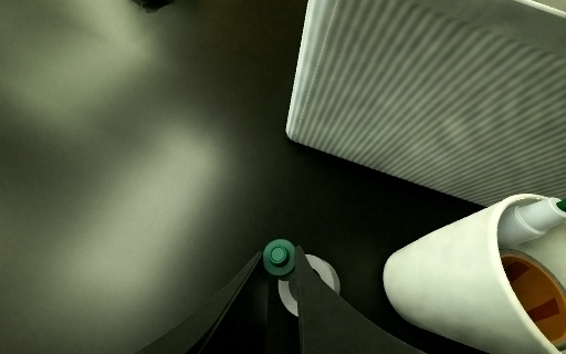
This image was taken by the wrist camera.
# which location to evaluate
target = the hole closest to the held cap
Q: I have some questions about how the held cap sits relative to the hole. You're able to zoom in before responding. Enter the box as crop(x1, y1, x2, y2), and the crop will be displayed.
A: crop(220, 190, 350, 320)
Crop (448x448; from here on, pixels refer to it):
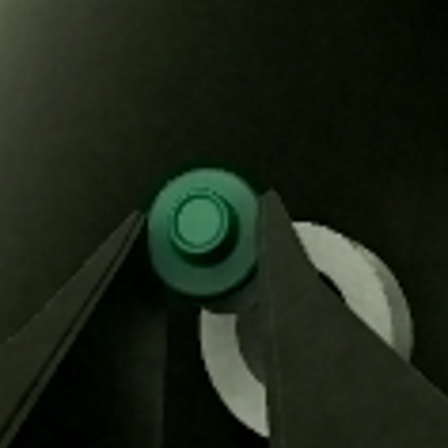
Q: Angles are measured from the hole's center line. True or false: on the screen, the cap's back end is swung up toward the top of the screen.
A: True
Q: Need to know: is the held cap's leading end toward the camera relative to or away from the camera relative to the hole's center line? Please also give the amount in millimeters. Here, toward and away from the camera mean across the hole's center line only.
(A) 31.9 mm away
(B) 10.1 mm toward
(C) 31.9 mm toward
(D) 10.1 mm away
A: D
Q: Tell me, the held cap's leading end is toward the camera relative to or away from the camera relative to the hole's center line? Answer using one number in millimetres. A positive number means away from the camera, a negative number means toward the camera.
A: 10.1
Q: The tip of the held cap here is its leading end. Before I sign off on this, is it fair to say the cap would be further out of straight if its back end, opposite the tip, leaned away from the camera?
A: No
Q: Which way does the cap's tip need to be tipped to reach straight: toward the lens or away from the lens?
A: Toward the lens, by 9°.
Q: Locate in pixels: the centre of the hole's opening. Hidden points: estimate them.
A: (292,327)
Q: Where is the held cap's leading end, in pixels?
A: (226,263)
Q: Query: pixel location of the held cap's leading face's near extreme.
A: (273,269)
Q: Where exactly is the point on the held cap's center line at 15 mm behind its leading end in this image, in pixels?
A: (212,242)
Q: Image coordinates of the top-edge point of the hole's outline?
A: (296,262)
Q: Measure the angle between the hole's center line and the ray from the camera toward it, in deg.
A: 14
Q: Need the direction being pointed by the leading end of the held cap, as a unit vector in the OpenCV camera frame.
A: [0.16, 0.55, 0.82]
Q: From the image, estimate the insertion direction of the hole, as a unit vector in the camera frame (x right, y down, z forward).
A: [0.33, 0.41, 0.85]
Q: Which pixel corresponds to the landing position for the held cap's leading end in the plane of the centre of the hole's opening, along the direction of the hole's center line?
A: (243,266)
